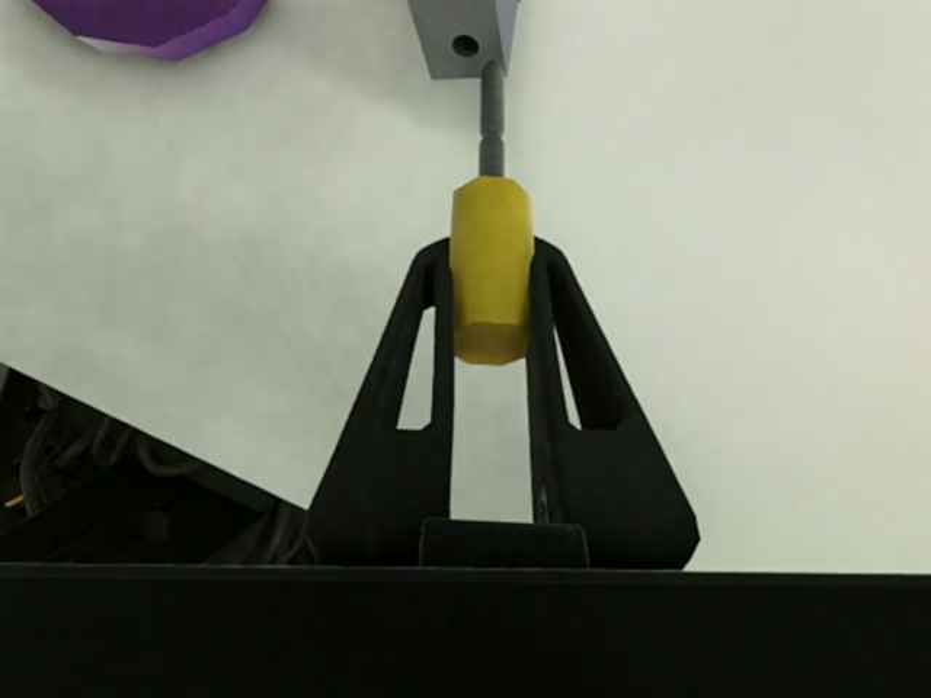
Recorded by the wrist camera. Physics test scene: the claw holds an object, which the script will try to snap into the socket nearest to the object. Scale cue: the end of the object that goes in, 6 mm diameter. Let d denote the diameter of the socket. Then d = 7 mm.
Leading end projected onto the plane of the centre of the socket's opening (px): [493, 56]
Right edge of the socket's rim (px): [478, 48]
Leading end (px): [492, 65]
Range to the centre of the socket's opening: 16.8 cm
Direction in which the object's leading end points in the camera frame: [0.03, -0.88, 0.48]
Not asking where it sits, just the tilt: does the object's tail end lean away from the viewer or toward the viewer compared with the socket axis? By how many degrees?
11° toward
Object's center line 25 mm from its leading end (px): [491, 132]
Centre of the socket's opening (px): [465, 46]
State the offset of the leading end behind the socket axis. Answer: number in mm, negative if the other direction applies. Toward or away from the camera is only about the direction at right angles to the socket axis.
1.6
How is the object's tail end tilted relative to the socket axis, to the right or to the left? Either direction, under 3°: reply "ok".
Right
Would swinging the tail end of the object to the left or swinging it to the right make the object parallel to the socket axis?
Left
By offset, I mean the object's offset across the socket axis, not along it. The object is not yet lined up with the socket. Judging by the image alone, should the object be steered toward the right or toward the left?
Toward the left
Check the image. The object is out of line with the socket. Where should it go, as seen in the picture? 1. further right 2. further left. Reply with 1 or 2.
2
